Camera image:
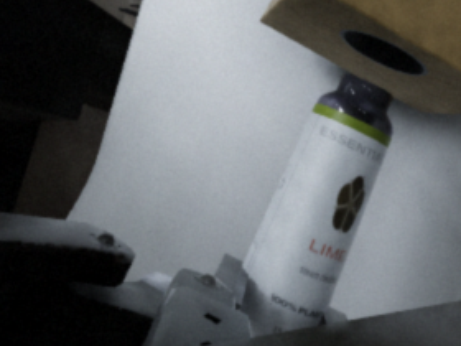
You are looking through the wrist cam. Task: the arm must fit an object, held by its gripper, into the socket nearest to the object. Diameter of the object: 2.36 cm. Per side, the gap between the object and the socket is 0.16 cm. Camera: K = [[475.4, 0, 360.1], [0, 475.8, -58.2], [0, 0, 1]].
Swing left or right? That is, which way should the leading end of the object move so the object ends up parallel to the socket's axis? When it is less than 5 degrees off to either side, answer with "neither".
neither
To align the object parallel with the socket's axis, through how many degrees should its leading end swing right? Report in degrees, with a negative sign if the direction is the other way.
1
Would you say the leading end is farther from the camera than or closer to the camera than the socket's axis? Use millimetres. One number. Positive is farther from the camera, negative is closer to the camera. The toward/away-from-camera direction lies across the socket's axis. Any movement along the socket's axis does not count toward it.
-2
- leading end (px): [367, 86]
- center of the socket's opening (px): [382, 53]
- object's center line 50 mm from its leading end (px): [289, 274]
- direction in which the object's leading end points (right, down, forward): [0.40, -0.82, 0.41]
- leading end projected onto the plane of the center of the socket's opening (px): [382, 51]
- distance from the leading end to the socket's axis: 2 mm
